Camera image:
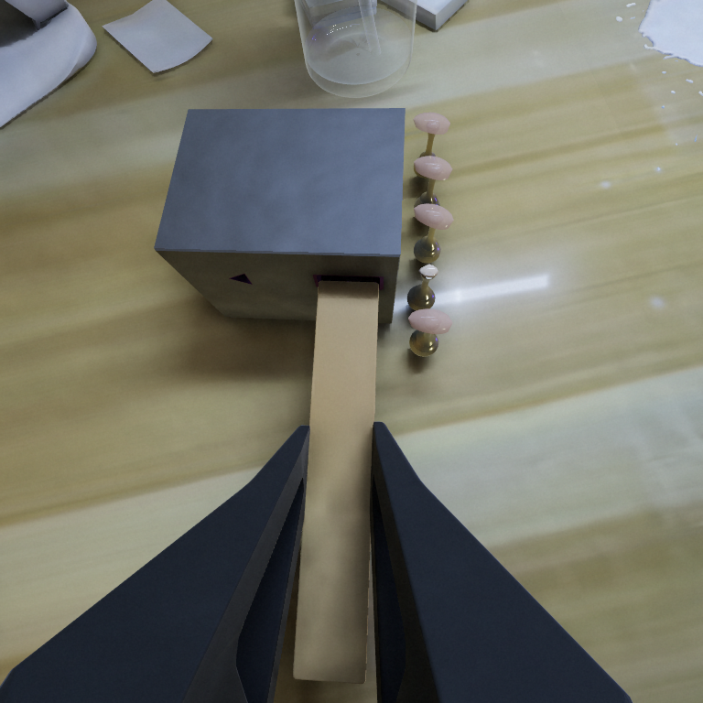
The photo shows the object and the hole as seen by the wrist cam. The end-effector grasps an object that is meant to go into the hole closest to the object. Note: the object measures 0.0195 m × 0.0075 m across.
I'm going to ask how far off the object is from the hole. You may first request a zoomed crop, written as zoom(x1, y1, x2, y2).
zoom(190, 180, 470, 460)
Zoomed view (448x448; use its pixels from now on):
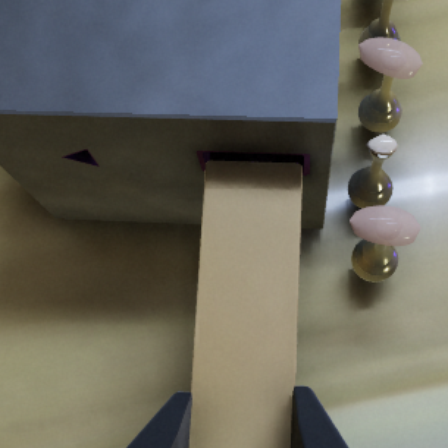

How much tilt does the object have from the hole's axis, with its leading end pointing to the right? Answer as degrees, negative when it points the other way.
-1

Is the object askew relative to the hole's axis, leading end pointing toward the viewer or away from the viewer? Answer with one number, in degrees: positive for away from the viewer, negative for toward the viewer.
-5

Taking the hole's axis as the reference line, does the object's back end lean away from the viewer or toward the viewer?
away

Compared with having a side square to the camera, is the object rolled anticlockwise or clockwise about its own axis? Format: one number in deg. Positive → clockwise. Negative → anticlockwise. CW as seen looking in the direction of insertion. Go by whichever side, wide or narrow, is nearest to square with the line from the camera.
-3

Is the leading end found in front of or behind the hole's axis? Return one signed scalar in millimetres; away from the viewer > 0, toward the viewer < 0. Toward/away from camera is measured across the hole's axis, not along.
-0.2

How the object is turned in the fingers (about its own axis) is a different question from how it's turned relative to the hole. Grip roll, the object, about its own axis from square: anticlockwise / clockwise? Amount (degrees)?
anticlockwise, 2 degrees

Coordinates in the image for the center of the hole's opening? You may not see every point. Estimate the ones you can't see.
[254, 163]

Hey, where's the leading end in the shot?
[254, 167]

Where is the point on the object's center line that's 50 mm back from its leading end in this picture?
[242, 416]

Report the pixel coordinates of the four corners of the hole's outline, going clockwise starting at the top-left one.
[201, 151], [304, 154], [303, 174], [207, 170]

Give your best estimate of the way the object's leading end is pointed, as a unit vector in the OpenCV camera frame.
[0.05, -0.98, 0.19]

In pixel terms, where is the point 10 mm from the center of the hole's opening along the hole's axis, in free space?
[250, 207]

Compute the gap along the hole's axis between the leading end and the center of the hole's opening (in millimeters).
1.1 mm

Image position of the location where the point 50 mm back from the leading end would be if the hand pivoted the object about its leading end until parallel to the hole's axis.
[235, 416]

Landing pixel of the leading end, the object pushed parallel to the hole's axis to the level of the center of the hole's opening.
[255, 162]

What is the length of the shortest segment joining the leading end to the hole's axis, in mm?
0.3 mm
